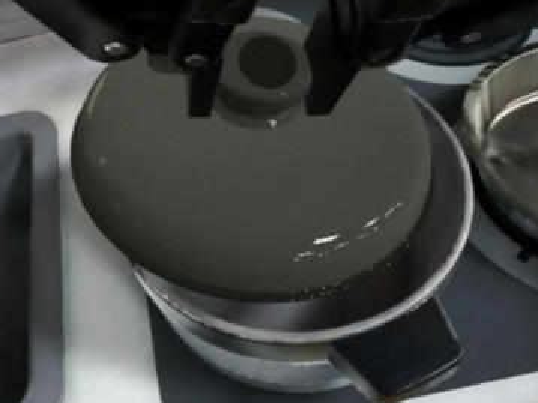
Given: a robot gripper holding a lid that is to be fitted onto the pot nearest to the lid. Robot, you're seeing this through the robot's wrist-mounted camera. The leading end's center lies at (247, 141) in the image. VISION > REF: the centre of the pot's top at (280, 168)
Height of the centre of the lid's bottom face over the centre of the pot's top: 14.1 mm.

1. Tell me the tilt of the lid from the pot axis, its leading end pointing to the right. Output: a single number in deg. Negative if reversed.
-10
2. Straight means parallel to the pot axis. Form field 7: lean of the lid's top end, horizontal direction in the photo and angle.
Right, 10°
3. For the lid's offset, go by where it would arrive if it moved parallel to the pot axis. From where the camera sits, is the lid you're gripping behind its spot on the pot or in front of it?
Behind
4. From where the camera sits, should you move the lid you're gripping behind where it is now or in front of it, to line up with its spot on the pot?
In front
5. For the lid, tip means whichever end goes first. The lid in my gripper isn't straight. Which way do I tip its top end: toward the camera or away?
Toward the camera.
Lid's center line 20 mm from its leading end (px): (254, 98)
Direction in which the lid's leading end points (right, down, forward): [0.00, 0.66, 0.75]
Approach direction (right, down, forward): [0.17, 0.62, 0.76]
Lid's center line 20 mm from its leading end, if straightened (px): (243, 101)
